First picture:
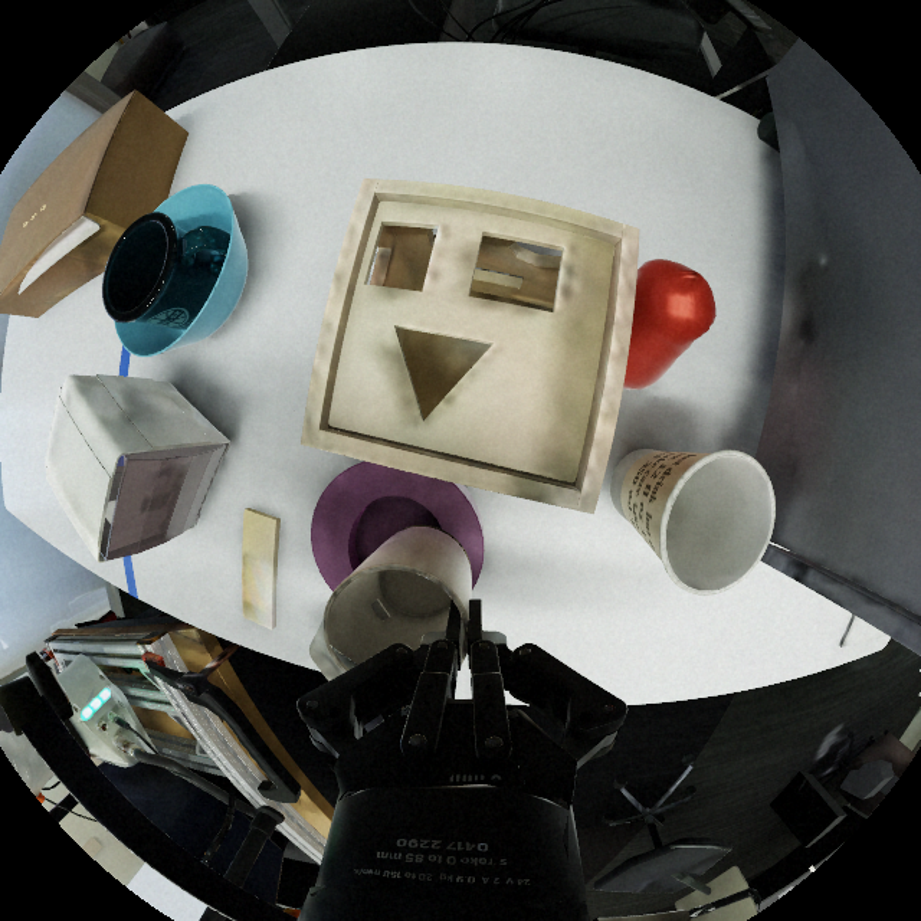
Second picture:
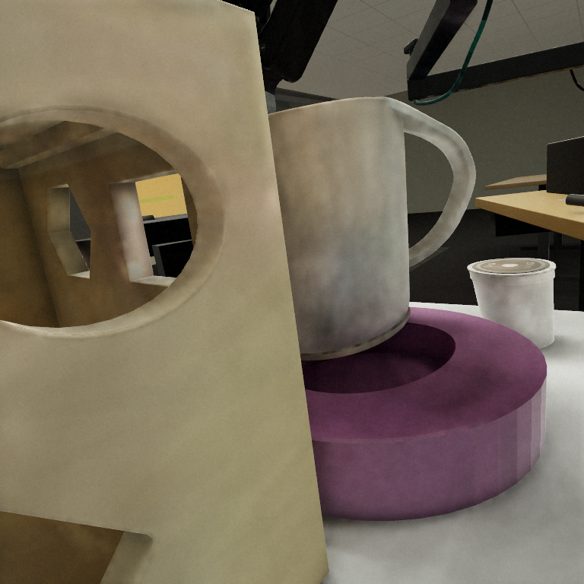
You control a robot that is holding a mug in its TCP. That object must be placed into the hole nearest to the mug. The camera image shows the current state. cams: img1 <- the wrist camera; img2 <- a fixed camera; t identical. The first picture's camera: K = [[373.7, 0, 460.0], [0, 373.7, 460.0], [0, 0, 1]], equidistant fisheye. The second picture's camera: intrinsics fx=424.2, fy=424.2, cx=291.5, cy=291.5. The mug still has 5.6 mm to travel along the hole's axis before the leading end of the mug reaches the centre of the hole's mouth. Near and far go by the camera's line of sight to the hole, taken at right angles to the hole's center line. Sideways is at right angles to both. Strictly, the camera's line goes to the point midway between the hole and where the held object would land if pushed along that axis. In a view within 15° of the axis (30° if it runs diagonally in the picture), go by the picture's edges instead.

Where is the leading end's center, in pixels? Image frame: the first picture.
(420, 575)
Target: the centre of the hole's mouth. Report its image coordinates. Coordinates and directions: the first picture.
(392, 548)
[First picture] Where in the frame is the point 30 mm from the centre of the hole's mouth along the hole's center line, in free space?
(383, 562)
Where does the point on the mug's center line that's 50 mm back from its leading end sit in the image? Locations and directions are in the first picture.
(407, 598)
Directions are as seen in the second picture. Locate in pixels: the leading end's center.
(335, 323)
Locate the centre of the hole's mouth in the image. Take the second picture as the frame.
(365, 350)
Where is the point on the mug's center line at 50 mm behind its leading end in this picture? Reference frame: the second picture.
(322, 230)
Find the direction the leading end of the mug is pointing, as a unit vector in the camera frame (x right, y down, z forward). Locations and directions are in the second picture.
[0.16, 0.94, 0.31]
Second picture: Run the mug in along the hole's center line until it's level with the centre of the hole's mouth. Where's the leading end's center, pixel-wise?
(336, 333)
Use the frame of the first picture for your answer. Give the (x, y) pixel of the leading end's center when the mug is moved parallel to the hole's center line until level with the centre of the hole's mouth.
(421, 572)
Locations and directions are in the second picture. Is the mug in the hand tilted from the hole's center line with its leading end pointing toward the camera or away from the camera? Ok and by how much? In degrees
Away, 5°
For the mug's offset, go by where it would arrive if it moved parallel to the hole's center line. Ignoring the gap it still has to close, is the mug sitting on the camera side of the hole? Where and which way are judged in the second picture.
No
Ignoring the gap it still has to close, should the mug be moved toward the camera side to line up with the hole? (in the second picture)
Yes
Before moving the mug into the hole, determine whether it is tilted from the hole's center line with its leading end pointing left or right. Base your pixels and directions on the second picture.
Right
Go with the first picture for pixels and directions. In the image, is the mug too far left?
No
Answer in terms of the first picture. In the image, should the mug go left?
Yes
